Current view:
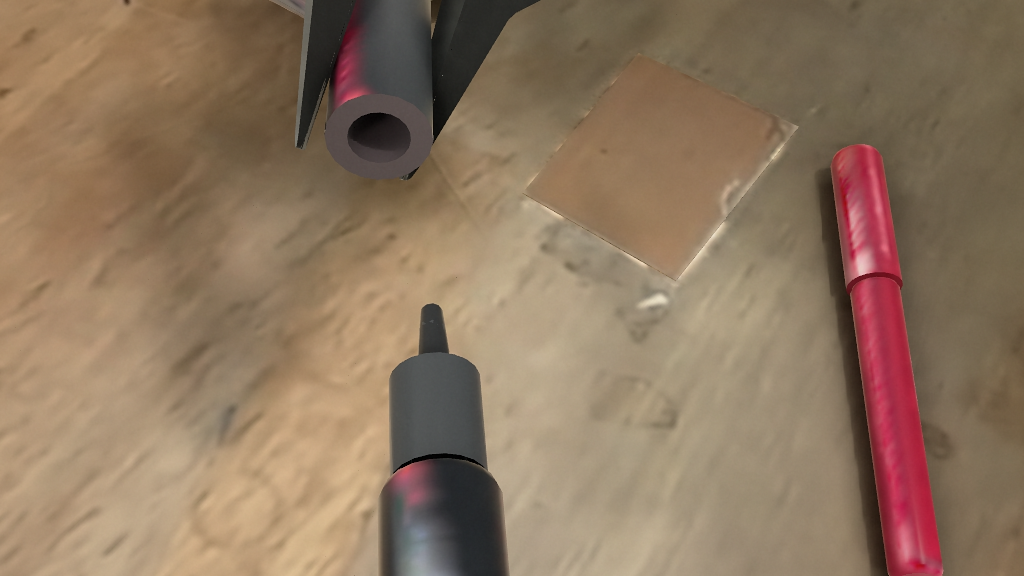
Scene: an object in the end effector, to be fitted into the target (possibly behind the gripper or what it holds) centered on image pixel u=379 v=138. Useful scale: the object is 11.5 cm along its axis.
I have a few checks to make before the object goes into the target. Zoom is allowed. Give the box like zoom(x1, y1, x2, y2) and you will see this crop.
zoom(100, 70, 560, 530)
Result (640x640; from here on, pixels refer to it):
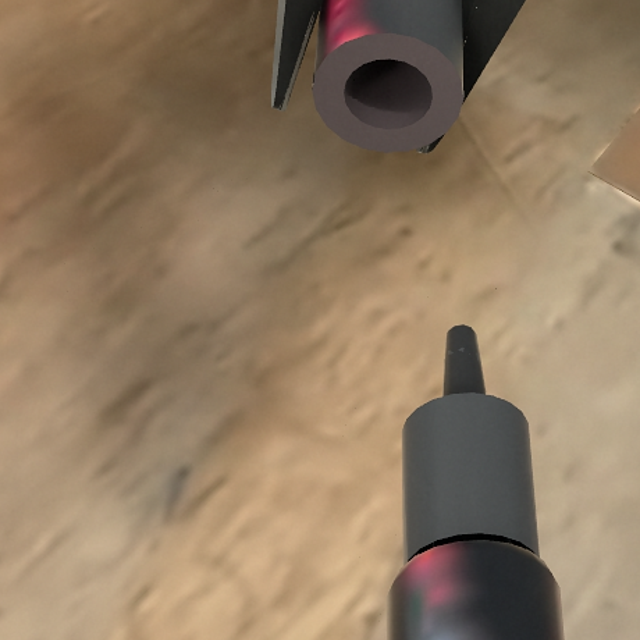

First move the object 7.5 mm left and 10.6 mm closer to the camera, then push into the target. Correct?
Yes. It's already straight, so go ahead.

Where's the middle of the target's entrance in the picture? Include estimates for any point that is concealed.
[388, 94]

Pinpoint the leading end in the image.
[461, 332]

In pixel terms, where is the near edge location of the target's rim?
[387, 58]

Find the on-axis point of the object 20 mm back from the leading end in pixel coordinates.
[469, 501]

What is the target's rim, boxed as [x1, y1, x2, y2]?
[344, 59, 432, 129]

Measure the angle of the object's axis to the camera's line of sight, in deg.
48

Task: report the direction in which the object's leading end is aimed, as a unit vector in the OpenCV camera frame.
[-0.08, -0.73, 0.68]

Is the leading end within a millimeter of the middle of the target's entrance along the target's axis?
No

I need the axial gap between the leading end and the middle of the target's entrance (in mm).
23.4

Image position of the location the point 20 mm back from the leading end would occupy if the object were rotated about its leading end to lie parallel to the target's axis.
[463, 498]

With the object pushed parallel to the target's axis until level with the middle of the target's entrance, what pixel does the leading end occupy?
[459, 174]

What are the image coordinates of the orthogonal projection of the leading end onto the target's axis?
[382, 252]
